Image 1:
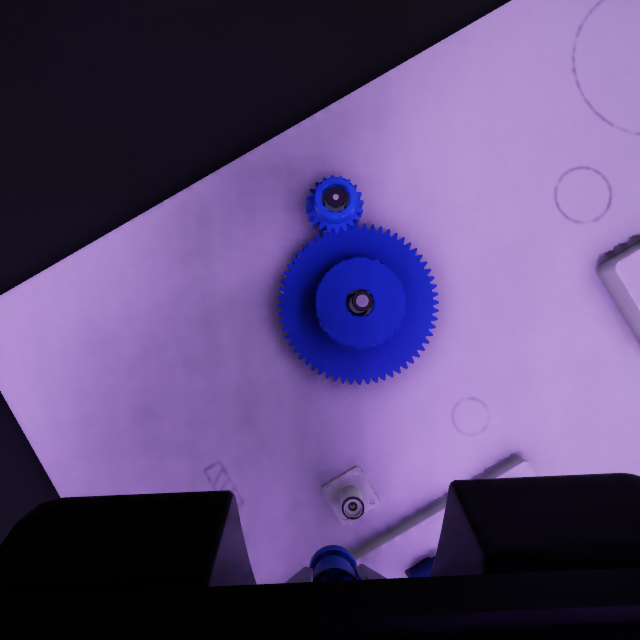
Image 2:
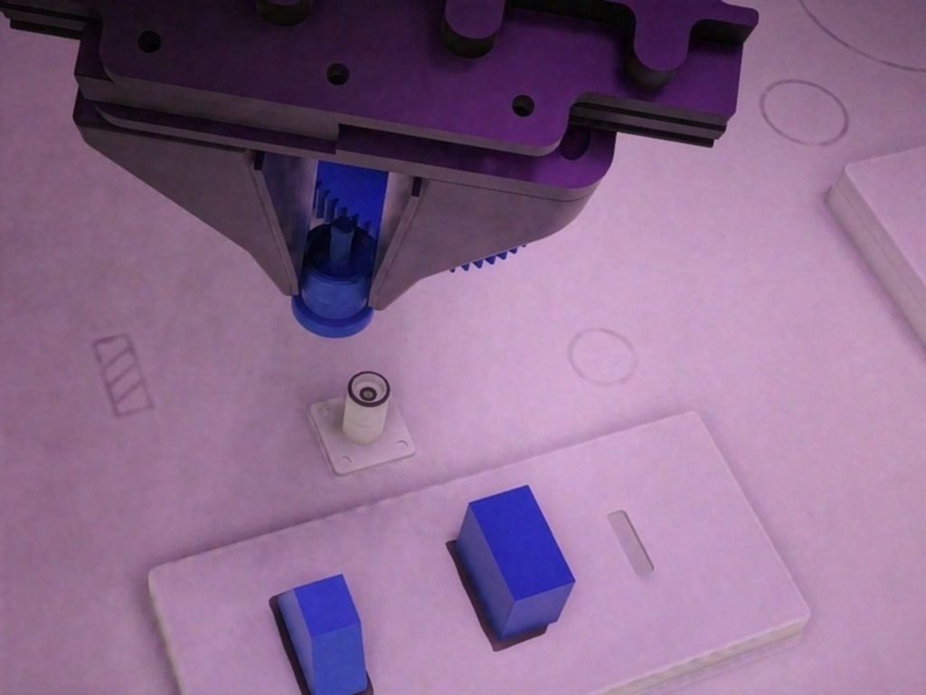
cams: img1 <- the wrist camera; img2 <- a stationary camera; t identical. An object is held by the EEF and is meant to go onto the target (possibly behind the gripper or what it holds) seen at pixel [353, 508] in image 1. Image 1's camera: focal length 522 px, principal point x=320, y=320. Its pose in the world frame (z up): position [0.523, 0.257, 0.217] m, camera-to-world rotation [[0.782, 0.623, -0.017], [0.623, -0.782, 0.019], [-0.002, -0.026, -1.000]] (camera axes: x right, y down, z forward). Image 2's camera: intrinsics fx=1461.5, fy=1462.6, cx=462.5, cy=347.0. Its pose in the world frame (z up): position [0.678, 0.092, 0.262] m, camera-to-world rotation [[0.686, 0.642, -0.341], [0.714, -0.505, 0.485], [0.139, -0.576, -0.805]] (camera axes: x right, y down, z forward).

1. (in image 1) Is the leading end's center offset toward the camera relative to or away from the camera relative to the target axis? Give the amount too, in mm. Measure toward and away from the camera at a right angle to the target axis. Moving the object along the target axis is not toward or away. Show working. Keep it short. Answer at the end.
Image 1: leading end at x=333, y=568, target at x=353, y=508
Image 2: leading end at x=333, y=306, target at x=369, y=387
Let g be the gap along the axis, d the offset away from image 1's camera, and s the offset to the right in image 1
s ≈ -8.9 mm
In image 1 it looks 15.8 mm out along the axis: 0.32 g + 0.95 d + 0.06 s = 15.8
In image 2 it looks 13.2 mm out along the axis: 0.56 g - 0.83 d + 0.06 s = 13.2
Solving: g = 33.4 mm, d = 6.0 mm
Final answer: away, 6.0 mm
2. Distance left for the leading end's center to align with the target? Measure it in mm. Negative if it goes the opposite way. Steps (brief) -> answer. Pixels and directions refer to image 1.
Leading end at x=333, y=568, target at x=353, y=508
Gap along the axis ≈ 33.4 mm
Pushed straight on, it lands at x=330, y=527
Its miss has a component of 24.2 px left
Scale that way ≈ 2.72 px/mm
Offset = 24.2 / 2.72 = 8.9 mm
Final answer: -8.9
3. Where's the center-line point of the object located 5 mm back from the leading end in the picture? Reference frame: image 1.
x=333, y=576
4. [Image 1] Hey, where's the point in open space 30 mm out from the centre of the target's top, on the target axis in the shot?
x=359, y=540
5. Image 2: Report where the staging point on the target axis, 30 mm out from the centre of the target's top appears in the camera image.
x=383, y=295
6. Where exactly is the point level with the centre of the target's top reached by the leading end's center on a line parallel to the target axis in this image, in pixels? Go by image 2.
x=321, y=409
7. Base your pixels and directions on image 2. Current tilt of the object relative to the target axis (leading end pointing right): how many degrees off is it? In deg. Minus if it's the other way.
0
